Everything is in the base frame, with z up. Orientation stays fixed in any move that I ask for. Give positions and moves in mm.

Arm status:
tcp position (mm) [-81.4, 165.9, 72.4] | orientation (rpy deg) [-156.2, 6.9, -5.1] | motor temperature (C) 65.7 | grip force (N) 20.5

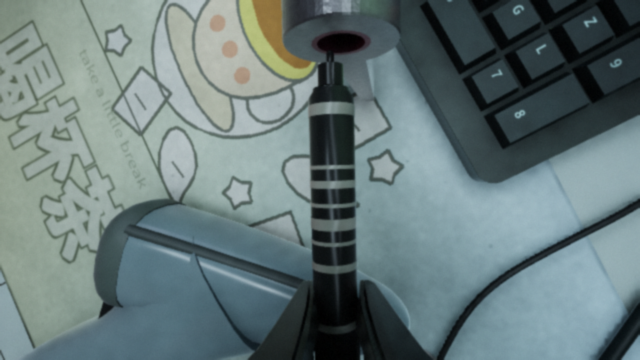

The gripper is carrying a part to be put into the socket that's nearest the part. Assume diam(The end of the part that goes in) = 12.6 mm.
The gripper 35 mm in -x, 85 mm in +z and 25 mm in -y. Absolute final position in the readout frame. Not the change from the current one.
[-116.4, 140.9, 157.4]
